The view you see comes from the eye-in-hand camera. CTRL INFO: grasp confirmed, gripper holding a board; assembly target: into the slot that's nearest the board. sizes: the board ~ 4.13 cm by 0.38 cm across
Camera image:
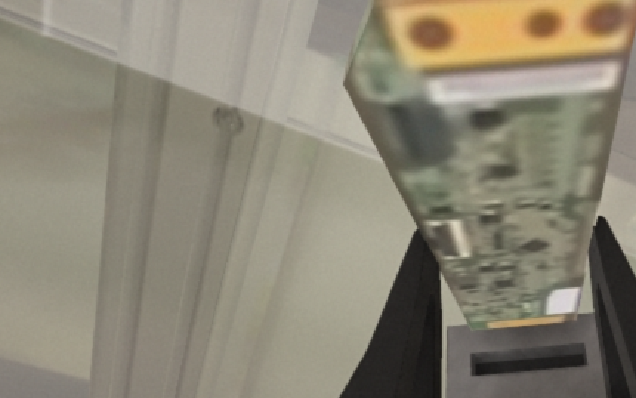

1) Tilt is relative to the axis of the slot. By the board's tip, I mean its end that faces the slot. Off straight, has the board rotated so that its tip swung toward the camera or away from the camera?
Away from the camera

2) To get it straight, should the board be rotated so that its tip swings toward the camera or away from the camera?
Toward the camera

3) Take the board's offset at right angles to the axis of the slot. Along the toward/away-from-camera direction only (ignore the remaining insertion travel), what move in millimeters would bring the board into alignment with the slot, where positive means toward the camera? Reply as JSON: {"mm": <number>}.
{"mm": 10.8}

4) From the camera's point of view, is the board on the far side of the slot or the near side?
The far side

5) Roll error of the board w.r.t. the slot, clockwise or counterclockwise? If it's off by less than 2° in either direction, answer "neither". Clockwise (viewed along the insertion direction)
neither
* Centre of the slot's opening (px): [528, 359]
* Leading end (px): [523, 320]
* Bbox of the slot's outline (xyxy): [470, 342, 588, 376]
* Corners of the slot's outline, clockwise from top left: [470, 353], [584, 342], [588, 365], [471, 376]
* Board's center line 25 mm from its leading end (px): [520, 303]
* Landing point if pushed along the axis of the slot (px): [525, 333]
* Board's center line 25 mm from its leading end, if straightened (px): [519, 294]
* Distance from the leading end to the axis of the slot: 10.8 mm
